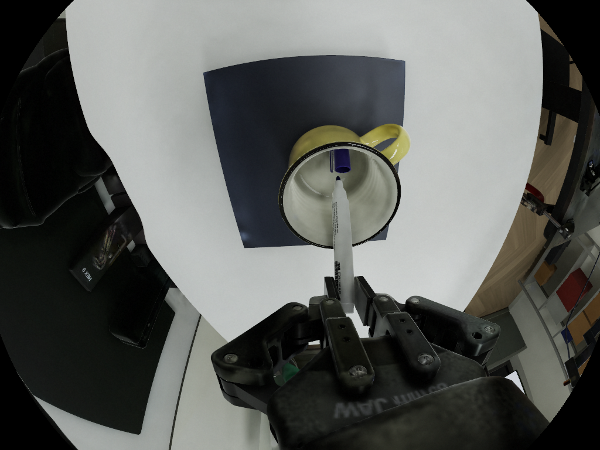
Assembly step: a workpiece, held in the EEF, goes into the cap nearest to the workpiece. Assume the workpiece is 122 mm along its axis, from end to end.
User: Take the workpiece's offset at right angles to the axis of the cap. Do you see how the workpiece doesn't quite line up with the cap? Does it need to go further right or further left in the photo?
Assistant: It needs to go further right.
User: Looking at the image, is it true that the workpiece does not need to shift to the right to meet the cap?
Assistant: No
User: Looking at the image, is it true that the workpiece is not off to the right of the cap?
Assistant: Yes
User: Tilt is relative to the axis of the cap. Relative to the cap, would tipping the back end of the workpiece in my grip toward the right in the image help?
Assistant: No
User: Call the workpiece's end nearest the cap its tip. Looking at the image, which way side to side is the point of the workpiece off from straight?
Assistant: Left
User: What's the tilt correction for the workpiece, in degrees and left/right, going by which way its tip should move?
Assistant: 1.6° right
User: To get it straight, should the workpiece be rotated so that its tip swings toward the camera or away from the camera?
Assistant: Toward the camera
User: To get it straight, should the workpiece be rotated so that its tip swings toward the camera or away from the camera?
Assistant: Toward the camera
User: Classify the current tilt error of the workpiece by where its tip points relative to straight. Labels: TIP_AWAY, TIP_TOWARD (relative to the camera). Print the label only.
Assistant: TIP_AWAY
